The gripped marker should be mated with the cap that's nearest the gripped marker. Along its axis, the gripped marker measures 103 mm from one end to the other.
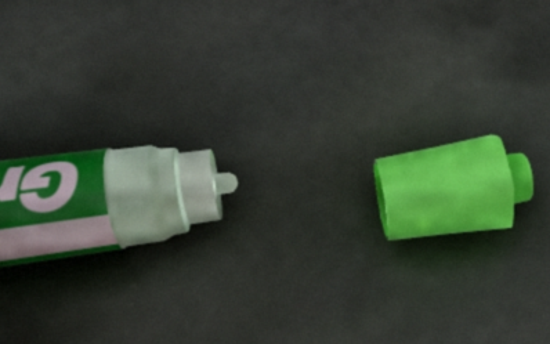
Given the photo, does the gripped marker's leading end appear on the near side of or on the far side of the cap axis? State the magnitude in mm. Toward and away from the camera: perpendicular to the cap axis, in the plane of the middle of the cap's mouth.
Hard to tell from this view: probably between 1 mm to the near side and 12 mm to the far side. I'd look again from closer, or from another side.
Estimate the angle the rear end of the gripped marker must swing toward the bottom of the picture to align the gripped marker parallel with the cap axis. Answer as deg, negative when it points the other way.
+1
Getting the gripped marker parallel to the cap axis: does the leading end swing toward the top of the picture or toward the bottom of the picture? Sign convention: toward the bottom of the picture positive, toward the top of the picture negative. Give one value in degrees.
-1
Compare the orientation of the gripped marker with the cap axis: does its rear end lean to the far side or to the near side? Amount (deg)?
near side, 1 degree
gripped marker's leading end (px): (237, 181)
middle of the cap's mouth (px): (381, 200)
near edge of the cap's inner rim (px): (384, 200)
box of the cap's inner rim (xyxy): [374, 163, 387, 236]
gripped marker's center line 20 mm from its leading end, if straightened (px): (117, 199)
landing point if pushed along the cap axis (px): (372, 161)
